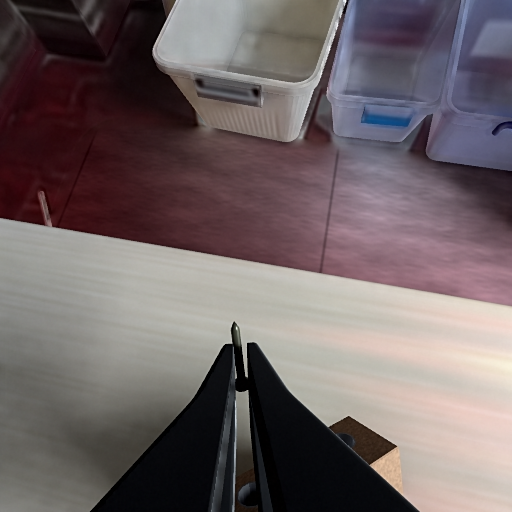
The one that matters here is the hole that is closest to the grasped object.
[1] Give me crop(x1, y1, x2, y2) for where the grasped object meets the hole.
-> crop(80, 222, 370, 512)
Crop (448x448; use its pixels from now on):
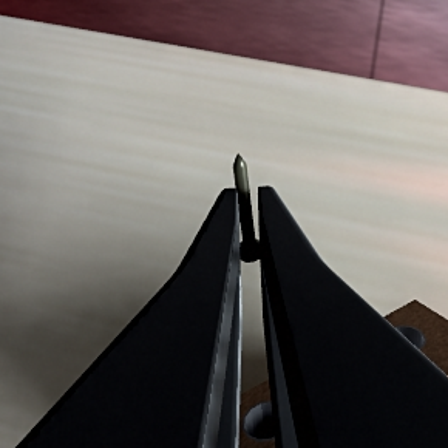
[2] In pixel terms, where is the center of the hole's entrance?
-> (265, 420)
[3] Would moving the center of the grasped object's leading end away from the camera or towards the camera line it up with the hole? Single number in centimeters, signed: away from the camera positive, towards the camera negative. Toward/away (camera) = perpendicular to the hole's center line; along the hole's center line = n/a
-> -0.8
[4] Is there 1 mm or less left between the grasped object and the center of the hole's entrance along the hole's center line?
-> no
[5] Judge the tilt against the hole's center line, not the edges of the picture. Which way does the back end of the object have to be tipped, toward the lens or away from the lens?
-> Away from the lens
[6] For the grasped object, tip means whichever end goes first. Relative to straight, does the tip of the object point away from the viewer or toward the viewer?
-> away
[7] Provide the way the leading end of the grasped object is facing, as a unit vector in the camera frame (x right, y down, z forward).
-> [0.08, 0.91, 0.41]
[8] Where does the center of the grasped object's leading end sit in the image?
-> (250, 251)
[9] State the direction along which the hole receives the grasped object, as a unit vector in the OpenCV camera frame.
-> [0.13, 0.98, 0.12]
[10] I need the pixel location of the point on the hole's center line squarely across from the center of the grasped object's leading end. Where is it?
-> (243, 273)
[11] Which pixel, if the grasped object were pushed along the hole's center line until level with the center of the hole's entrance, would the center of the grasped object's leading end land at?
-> (270, 388)
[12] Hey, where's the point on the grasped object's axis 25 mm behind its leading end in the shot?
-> (238, 155)
